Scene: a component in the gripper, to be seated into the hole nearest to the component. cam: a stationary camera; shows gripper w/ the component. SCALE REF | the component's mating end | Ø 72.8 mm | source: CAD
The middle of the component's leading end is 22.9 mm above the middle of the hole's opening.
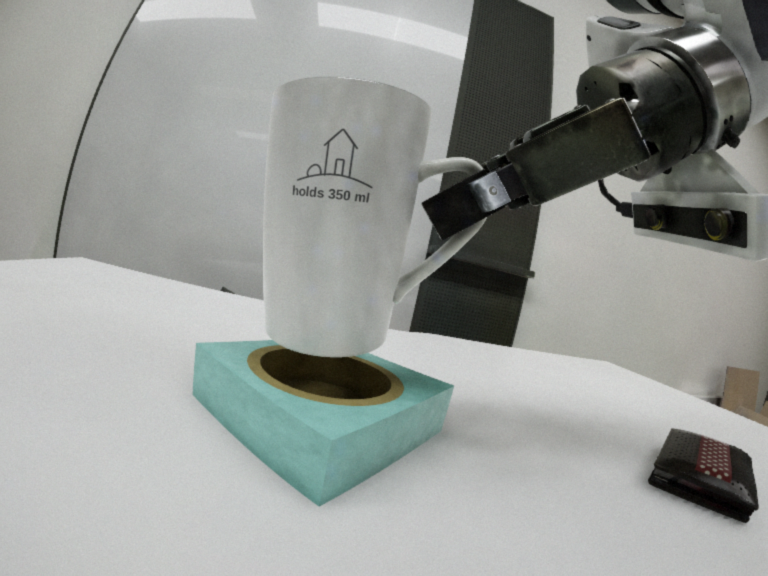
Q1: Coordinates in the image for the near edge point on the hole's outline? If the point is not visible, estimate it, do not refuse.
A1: (322, 396)

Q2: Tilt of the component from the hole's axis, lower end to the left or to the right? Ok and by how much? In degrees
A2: Right, 6°

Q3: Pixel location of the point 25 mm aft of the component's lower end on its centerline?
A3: (329, 288)

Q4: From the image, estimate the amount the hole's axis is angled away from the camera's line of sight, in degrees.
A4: 71°

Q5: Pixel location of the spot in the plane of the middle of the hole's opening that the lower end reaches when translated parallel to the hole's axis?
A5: (318, 367)

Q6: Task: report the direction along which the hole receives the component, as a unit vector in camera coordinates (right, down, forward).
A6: [-0.21, 0.98, 0.06]

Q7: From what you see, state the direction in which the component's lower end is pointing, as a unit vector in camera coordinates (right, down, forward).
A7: [-0.13, 0.96, 0.24]

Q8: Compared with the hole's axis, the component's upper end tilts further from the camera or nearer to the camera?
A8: Nearer

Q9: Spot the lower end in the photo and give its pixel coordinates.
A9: (325, 330)

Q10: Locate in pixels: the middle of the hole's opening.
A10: (326, 370)

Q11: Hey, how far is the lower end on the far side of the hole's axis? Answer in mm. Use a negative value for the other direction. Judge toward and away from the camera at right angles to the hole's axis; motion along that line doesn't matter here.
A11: 3

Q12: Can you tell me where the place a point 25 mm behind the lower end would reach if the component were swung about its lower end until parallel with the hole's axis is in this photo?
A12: (334, 288)

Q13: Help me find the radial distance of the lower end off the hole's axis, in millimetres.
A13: 5 mm
